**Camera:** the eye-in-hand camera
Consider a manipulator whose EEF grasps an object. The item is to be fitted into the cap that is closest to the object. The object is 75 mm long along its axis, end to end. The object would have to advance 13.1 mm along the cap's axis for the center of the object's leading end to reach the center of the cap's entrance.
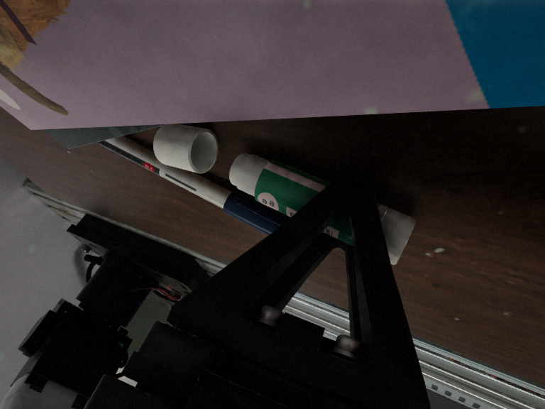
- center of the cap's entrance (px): [204, 151]
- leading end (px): [237, 168]
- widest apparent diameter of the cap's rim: 39 px
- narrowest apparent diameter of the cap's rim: 25 px
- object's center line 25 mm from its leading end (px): [288, 190]
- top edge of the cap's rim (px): [208, 132]
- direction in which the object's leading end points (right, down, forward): [-0.86, -0.40, 0.31]
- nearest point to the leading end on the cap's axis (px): [228, 156]
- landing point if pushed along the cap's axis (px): [214, 162]

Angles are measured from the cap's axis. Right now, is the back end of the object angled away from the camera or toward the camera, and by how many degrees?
Away from the camera, 9 degrees

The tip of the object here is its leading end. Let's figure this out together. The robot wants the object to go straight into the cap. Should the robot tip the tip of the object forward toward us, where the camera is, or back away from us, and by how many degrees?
Back away from us, 9 degrees.

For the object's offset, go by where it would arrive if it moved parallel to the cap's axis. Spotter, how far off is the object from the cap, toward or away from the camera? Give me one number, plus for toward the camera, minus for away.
-9 mm

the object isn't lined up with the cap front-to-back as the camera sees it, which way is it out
back, away from the camera

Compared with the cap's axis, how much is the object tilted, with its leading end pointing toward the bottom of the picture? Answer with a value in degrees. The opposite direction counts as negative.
-10

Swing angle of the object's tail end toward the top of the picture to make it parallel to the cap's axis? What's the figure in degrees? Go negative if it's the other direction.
+10
